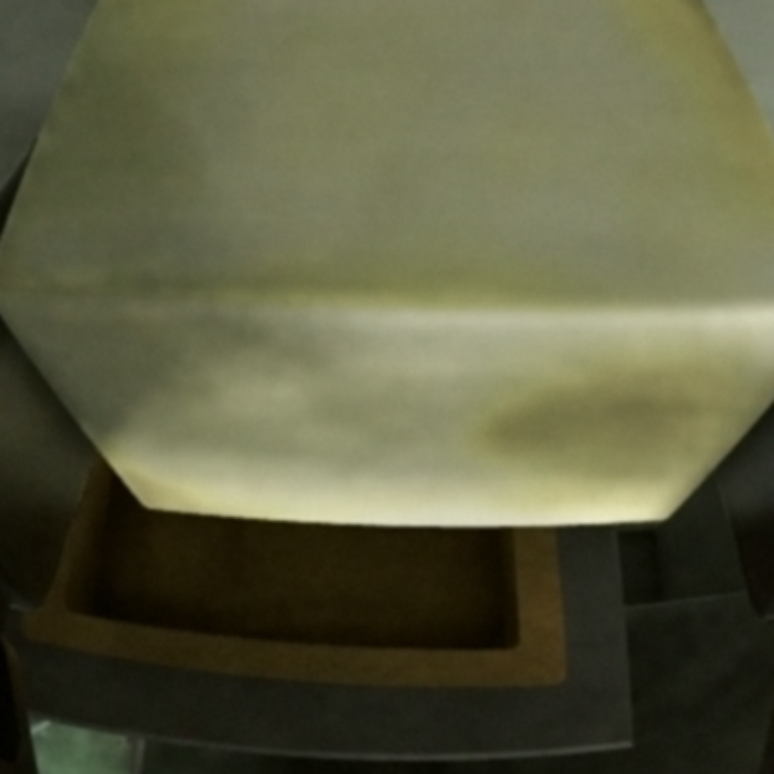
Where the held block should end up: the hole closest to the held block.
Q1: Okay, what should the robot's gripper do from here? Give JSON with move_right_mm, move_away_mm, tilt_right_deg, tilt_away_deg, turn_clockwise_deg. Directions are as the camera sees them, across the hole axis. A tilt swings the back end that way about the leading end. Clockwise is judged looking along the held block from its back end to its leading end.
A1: {"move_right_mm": -14.2, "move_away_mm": -5.8, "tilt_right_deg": 1, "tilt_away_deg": 1, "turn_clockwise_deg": 0}
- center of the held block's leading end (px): (403, 331)
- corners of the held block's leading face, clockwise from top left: (197, 177), (604, 180), (669, 521), (132, 518)
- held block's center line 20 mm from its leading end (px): (409, 217)
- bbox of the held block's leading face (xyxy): [132, 177, 669, 521]
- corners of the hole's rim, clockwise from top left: (123, 299), (499, 310), (519, 647), (55, 616)
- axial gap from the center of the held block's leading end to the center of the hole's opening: 22 mm
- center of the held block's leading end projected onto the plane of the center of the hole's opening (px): (397, 415)
